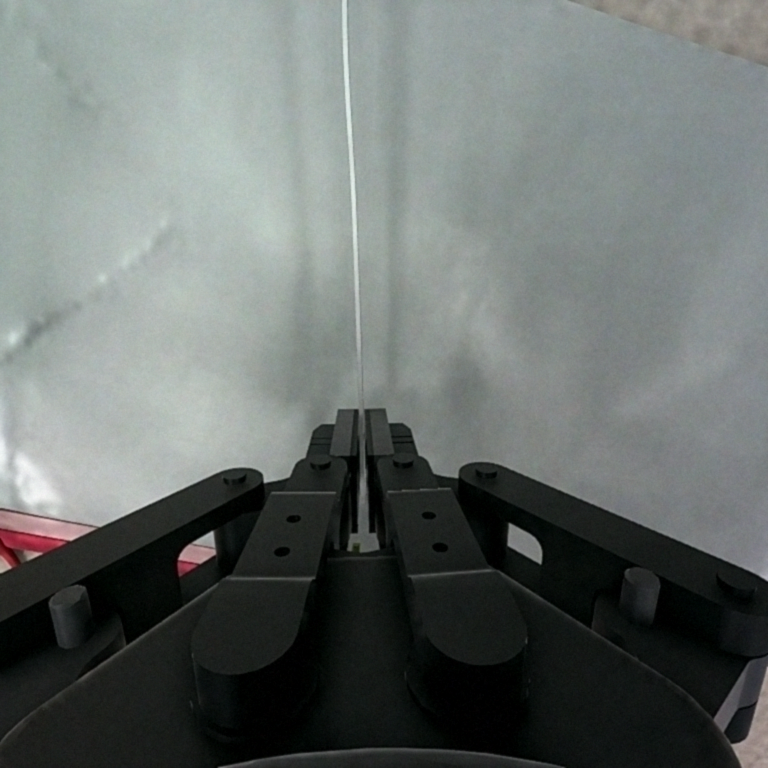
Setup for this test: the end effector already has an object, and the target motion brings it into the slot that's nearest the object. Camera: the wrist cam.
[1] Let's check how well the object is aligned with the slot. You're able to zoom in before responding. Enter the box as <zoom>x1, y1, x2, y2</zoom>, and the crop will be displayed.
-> <zoom>220, 370, 510, 660</zoom>
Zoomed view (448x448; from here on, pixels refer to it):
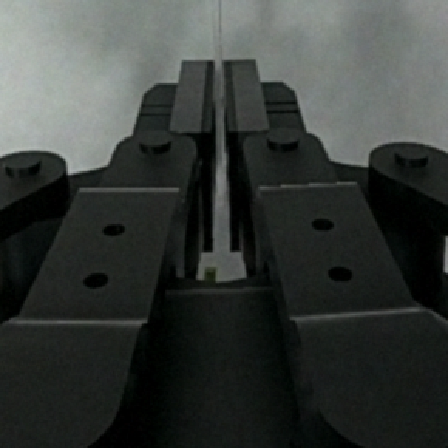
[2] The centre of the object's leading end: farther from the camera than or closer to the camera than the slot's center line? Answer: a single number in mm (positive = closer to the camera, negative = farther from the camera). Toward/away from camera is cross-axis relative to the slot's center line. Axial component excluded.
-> -5
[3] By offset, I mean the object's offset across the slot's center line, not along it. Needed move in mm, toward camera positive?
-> 5 mm
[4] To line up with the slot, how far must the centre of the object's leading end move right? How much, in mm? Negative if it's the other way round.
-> -3
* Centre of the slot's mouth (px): (208, 292)
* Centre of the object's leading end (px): (221, 202)
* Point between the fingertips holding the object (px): (219, 117)
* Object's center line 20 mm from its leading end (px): (218, 119)
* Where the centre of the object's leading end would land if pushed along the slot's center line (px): (221, 275)
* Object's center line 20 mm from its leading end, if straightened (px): (220, 119)
